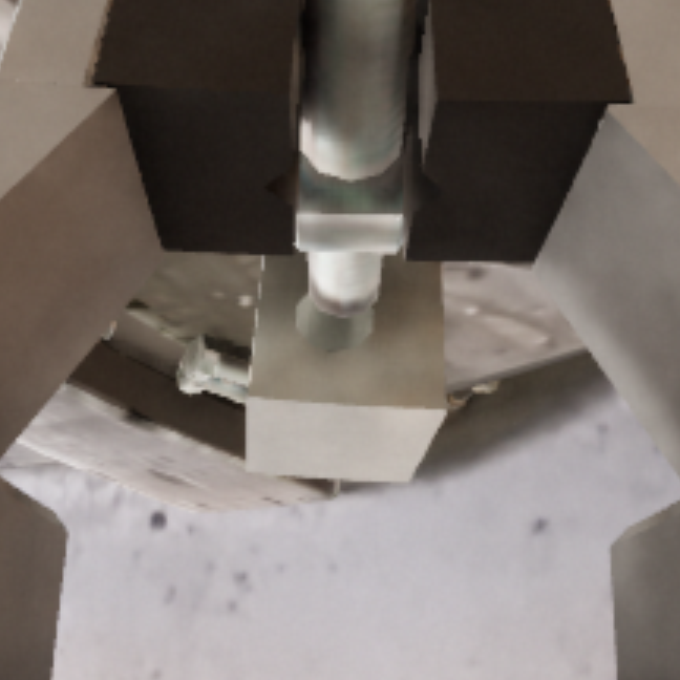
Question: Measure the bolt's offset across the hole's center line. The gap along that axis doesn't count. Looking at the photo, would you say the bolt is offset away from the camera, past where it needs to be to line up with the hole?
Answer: Yes
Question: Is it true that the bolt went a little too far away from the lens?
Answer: Yes
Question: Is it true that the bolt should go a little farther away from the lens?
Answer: No
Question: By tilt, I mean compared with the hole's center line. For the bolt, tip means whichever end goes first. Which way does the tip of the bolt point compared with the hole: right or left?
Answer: Right
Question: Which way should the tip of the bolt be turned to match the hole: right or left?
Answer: Left
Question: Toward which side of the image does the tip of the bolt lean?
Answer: Right
